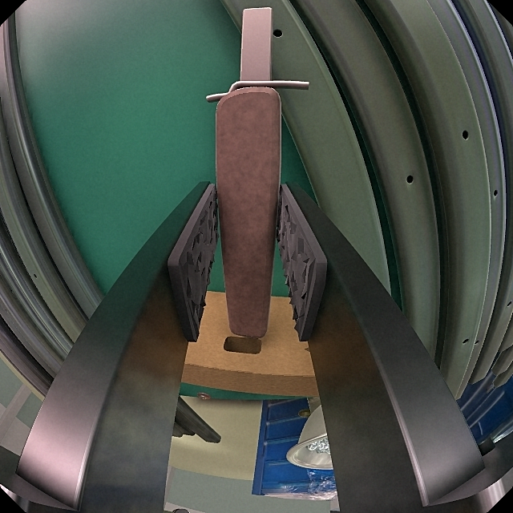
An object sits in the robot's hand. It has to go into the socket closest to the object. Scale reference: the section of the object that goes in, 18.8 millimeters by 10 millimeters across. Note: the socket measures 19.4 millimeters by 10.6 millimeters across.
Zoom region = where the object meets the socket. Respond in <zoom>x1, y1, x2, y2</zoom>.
<zoom>170, 200, 350, 380</zoom>
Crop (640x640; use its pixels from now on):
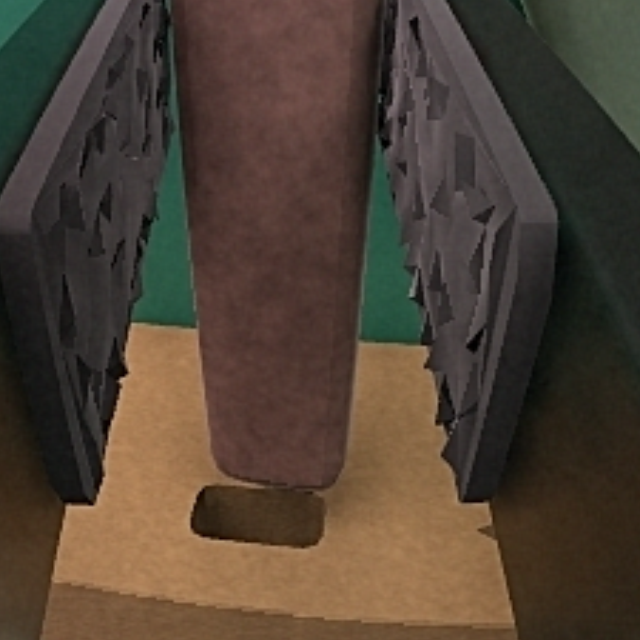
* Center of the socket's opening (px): (258, 515)
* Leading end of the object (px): (280, 469)
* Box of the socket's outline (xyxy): [189, 484, 326, 548]
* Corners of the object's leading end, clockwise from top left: (234, 439), (341, 454), (330, 500), (218, 483)
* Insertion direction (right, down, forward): [-0.01, 0.88, 0.48]
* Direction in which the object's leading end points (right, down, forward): [-0.02, 0.89, 0.46]
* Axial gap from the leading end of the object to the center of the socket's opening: 9.6 mm
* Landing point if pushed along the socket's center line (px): (281, 513)

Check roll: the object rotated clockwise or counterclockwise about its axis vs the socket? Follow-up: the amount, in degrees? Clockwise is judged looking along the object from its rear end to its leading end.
Clockwise, 4°

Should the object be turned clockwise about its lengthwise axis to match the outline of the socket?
No

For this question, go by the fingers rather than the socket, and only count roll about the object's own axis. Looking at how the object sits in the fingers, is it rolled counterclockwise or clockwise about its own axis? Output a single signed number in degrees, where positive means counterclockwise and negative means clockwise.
-12

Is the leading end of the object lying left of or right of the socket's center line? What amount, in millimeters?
Right, 3.4 mm

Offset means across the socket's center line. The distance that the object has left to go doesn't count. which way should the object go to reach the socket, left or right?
left

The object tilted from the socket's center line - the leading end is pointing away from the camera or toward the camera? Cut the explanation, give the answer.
Toward
